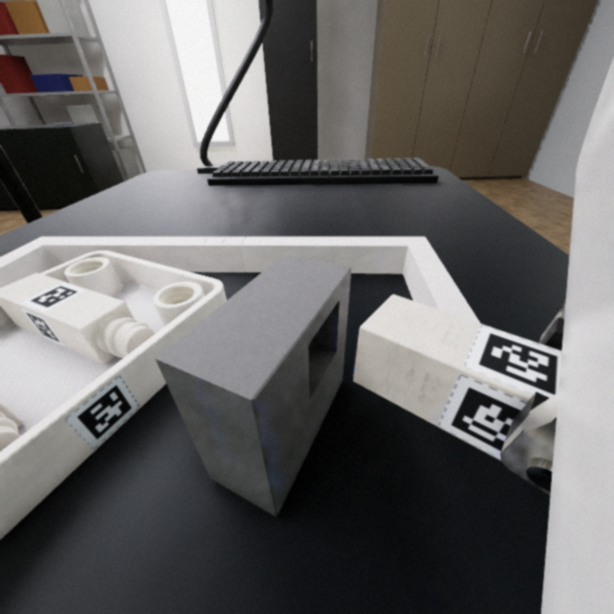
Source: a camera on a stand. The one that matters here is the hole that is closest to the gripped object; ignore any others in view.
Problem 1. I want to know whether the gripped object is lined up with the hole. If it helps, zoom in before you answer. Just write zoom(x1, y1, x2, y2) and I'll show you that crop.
zoom(300, 210, 580, 490)
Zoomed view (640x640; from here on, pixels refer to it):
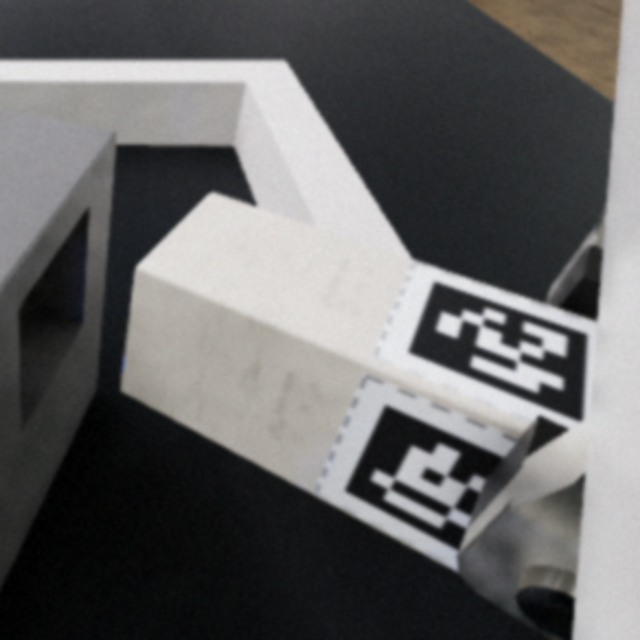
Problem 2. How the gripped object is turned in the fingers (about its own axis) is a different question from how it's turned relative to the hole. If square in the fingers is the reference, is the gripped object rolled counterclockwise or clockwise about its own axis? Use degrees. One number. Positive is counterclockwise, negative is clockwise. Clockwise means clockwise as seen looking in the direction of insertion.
-3
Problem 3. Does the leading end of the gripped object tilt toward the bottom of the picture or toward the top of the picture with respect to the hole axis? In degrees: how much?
Up, 8 degrees
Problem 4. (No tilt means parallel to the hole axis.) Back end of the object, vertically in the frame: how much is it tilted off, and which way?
8°, down
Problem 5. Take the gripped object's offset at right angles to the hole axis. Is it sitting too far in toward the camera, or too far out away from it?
Too far out away from it
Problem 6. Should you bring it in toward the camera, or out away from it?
In toward the camera
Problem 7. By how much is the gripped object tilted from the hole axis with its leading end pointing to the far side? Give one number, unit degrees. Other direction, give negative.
+8
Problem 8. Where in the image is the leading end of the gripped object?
(164, 289)
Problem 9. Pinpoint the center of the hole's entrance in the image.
(56, 317)
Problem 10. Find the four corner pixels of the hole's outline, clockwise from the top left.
(89, 204), (83, 323), (21, 434), (18, 308)
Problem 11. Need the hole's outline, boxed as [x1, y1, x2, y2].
[18, 204, 89, 434]
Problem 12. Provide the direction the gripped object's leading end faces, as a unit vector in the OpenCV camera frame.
[-0.79, -0.34, 0.50]
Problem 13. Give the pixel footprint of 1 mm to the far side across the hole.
1.5
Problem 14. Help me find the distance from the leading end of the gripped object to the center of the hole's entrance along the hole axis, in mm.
16.5 mm
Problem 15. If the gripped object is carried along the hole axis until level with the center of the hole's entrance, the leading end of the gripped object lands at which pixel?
(83, 266)
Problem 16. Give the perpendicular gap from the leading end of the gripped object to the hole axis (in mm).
13.9 mm
